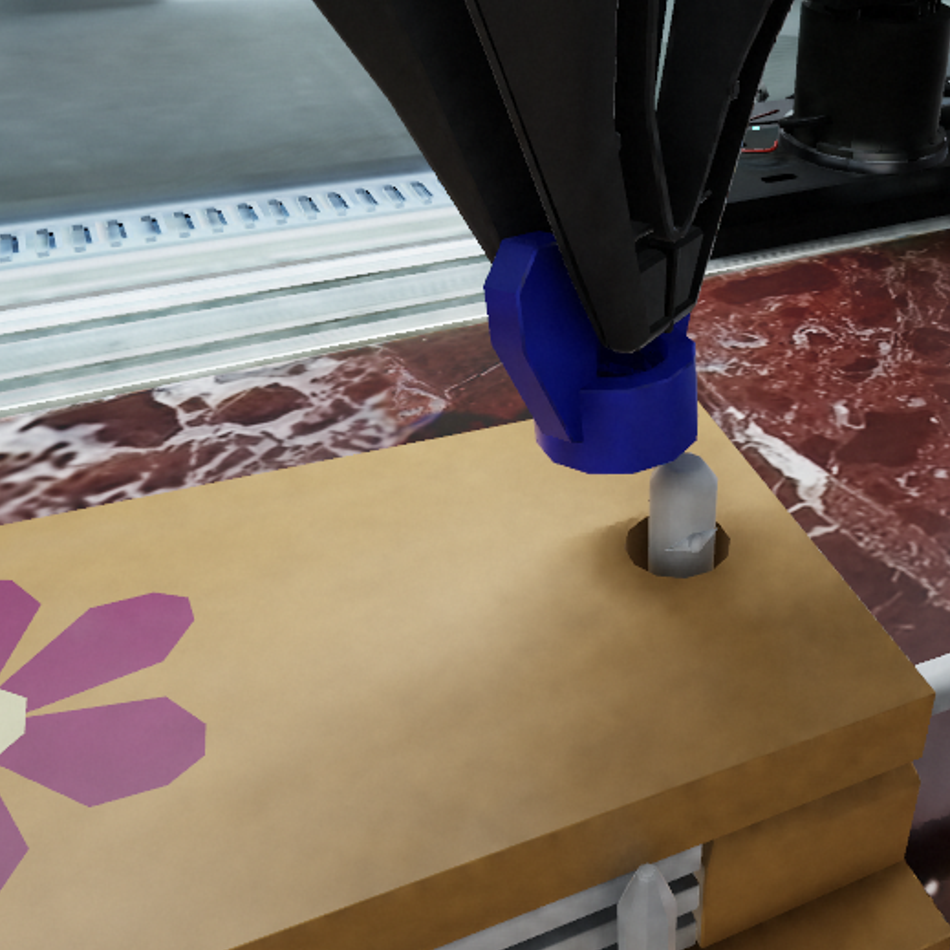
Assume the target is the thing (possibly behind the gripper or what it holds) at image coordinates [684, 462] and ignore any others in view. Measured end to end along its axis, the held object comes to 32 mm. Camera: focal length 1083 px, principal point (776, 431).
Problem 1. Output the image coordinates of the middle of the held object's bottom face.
(618, 433)

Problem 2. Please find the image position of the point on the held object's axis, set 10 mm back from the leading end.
(613, 367)

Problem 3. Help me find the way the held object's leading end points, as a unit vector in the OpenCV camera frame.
[-0.01, 0.86, 0.52]

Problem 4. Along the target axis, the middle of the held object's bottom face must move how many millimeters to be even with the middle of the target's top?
2.1 mm

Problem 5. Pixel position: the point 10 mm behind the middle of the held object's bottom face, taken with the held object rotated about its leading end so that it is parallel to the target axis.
(618, 368)

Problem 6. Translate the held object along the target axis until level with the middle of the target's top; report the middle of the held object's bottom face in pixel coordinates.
(619, 446)

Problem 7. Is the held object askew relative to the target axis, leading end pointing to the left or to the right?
right

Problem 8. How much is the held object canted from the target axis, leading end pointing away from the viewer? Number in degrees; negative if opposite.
-3

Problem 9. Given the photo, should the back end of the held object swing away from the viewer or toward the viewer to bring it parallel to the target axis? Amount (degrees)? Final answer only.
3° toward

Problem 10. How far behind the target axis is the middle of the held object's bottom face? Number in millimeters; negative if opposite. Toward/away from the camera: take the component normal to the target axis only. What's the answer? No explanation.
+3.5

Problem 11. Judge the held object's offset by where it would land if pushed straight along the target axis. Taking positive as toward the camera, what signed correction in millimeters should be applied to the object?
+3.5 mm
